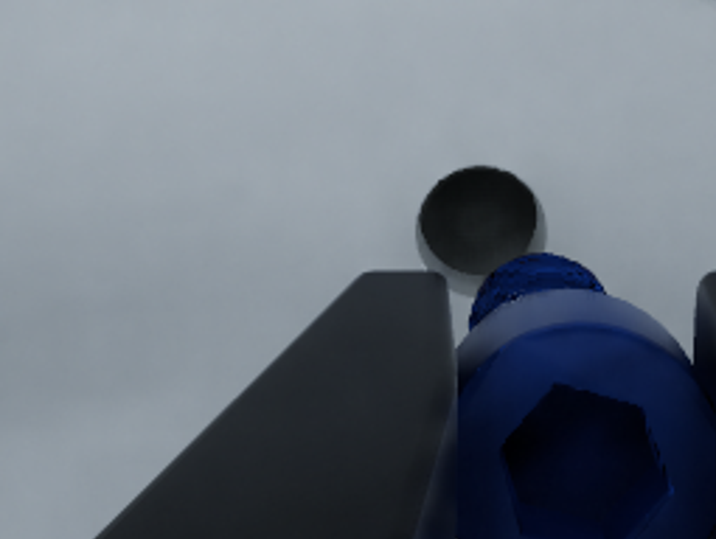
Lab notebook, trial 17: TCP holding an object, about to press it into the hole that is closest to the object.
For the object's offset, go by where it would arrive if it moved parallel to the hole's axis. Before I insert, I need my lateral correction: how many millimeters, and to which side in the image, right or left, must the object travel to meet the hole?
2.9 mm, left

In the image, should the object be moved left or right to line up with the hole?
Left

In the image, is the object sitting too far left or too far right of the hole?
Right

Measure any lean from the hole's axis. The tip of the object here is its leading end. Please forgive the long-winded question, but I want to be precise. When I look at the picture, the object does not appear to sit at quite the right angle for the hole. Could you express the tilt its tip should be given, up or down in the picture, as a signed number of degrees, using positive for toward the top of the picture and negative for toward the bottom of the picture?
-5°

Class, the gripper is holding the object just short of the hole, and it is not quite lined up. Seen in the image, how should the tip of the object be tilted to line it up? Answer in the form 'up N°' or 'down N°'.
down 5°

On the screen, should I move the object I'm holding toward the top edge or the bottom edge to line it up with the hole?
top

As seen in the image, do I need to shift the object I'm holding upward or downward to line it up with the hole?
upward
